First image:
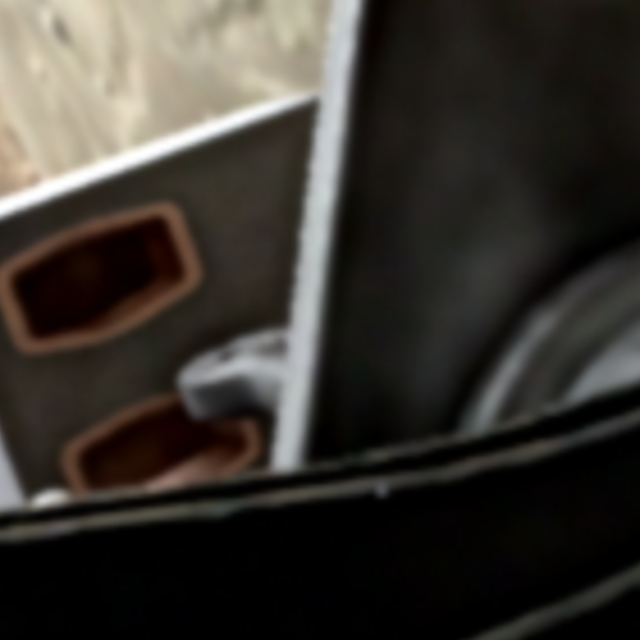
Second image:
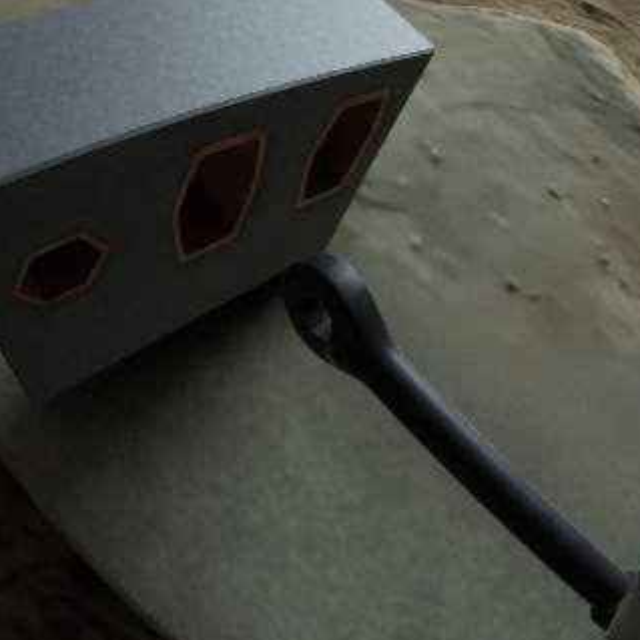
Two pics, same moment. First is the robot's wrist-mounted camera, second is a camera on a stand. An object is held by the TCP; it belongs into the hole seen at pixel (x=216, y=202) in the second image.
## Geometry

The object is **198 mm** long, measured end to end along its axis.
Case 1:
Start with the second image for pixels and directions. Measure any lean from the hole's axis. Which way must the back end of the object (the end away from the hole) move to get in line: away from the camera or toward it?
Away from the camera
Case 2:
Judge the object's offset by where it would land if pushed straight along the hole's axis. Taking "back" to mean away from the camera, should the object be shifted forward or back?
forward
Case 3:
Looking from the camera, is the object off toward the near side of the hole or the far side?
Far side
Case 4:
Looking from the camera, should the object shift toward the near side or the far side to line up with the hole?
Near side
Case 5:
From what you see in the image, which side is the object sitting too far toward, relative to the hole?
The right
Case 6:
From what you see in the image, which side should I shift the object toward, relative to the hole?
The left
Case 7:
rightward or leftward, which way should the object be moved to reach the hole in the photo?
leftward
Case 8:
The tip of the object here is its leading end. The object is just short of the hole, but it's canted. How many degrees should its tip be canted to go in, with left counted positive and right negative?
-2°
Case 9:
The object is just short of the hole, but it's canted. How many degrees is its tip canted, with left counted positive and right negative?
+2°
